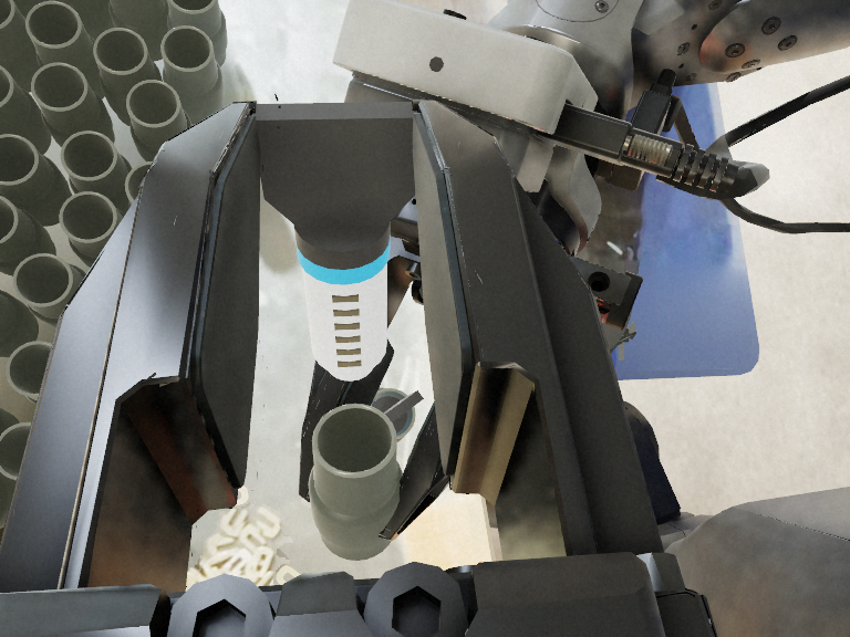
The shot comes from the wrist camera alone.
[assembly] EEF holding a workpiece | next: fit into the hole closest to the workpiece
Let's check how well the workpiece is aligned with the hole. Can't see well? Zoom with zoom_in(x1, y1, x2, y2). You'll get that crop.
zoom_in(170, 197, 610, 637)
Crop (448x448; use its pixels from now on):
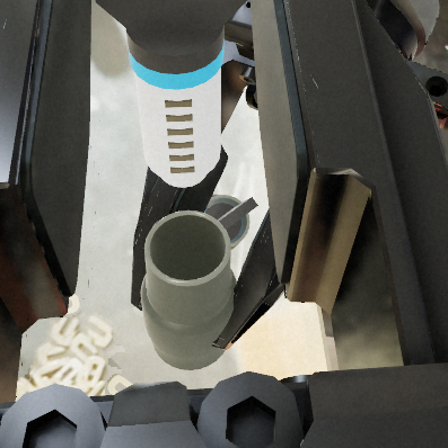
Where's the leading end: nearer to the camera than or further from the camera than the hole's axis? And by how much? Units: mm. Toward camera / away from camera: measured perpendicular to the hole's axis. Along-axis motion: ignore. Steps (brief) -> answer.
Leading end at [183, 166], hole at [187, 245]
Gap along the axis ≈ 39.4 mm
Pushed straight in, it lands at [188, 266]
Its miss has a component of 20.8 px nearer to the camera
Scale that way ≈ 3.66 px/mm
Offset = 20.8 / 3.66 = 5.7 mm
Final answer: nearer, 5.7 mm
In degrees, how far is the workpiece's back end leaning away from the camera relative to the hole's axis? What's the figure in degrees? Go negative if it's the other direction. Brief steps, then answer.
Leading end at [183, 166]
30 mm back along its center line: [176, 57]
If it were straight, that would be at [177, 59]
The difference has a component of 1.4 px further from the camera
At about 4.27 px/mm, that's 1.4 / 4.27 = 0.3 mm
Its back end leans asin(0.3 / 30) = 1° that way, so its leading end points nearer to the camera
Final answer: 1
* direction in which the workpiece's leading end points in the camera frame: [-0.04, 0.65, 0.76]
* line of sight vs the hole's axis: 31°
